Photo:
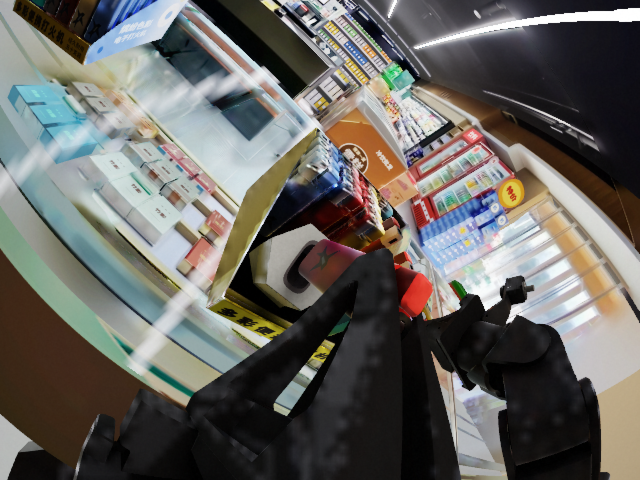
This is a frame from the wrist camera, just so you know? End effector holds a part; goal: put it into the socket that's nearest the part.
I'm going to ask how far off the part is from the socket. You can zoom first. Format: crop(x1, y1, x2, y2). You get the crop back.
crop(270, 220, 380, 330)
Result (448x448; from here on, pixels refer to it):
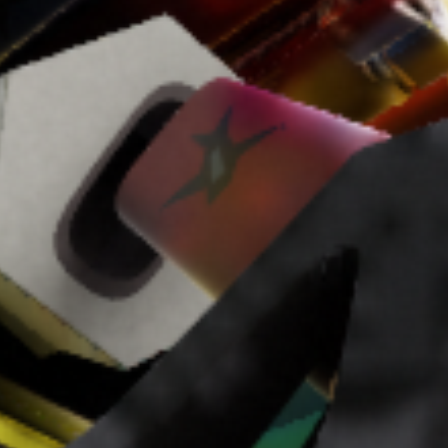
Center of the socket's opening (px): x=147, y=189
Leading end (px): x=182, y=154
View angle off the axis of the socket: 21°
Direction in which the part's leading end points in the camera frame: [-0.35, -0.14, 0.93]
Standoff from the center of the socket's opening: 5.9 mm
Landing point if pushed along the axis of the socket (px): x=166, y=157
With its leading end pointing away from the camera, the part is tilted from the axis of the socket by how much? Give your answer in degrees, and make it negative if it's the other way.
+5
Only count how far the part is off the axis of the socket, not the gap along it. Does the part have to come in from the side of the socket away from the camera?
Yes
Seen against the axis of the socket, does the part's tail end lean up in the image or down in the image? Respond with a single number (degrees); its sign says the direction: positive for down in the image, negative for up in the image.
+15
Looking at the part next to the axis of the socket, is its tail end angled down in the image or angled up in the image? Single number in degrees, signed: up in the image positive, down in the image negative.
-15
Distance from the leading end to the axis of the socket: 5.2 mm
